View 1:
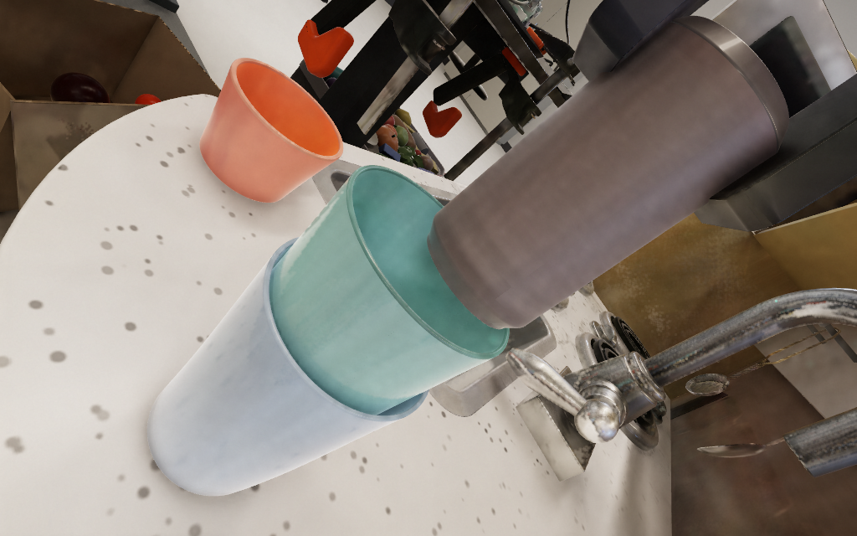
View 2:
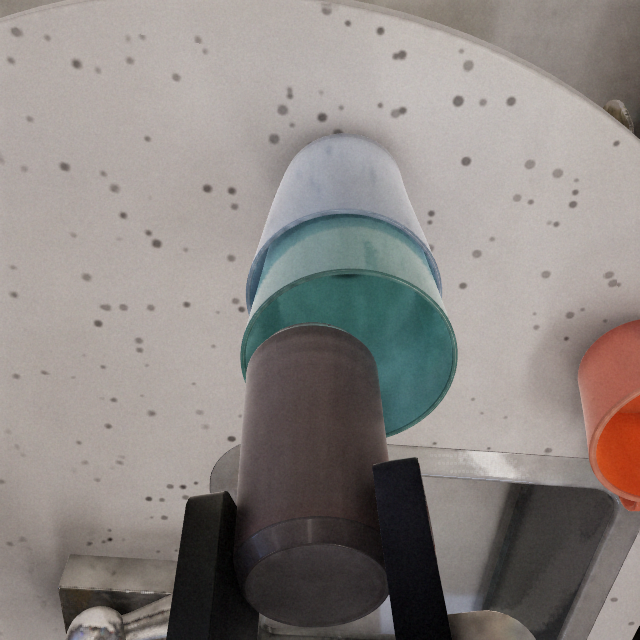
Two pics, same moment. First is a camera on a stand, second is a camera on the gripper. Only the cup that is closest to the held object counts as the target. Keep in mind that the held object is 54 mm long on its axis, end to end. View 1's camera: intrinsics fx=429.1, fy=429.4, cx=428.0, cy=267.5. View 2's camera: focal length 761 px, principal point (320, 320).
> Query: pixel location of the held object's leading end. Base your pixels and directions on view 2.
(311, 365)
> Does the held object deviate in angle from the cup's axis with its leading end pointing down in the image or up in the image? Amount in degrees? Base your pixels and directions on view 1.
1.4° down
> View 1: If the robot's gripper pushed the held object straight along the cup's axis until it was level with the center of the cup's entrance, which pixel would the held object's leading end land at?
(453, 288)
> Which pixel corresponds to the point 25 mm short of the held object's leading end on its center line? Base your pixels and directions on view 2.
(313, 452)
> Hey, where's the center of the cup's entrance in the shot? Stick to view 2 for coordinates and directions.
(348, 362)
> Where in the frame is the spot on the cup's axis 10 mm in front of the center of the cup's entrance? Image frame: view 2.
(349, 391)
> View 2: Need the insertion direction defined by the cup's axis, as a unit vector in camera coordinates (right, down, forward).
[0.01, -0.56, 0.83]
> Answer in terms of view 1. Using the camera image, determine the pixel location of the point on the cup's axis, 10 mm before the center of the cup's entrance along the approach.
(473, 227)
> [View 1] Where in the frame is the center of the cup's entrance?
(436, 255)
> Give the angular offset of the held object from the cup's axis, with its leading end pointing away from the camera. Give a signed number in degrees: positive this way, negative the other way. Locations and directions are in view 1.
-4.2
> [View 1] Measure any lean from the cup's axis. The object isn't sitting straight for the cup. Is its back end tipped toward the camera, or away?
Away
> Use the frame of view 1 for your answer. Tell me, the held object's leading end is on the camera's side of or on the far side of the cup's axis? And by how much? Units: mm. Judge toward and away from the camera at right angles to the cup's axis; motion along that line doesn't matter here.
3.3 mm to the camera's side
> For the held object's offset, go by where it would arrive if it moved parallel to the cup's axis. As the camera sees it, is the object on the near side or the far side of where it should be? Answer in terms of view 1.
the near side
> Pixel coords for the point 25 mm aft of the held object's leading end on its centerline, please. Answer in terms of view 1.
(572, 197)
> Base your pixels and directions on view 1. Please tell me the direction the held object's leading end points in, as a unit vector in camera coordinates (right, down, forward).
[-0.73, 0.59, 0.35]
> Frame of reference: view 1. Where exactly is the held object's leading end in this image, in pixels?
(467, 278)
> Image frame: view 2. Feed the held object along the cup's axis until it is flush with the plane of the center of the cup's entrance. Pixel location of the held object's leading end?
(312, 355)
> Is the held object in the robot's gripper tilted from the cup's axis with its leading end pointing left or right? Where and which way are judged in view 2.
left
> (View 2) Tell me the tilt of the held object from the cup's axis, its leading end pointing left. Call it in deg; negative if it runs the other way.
2.1
